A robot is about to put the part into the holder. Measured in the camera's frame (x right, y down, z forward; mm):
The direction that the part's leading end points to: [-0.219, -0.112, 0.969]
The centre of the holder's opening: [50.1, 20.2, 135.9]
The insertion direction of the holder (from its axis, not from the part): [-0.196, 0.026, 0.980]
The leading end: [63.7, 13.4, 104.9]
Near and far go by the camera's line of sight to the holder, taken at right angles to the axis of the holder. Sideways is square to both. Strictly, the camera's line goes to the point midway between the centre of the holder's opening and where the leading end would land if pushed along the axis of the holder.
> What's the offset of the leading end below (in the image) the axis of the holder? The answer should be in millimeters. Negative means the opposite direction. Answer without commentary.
-7.1
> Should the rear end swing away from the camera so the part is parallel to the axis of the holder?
no
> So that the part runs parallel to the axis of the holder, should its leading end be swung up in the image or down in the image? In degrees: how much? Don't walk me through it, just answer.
down, 7.6 deg
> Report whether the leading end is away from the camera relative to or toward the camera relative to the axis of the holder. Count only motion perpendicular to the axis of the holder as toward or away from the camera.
away
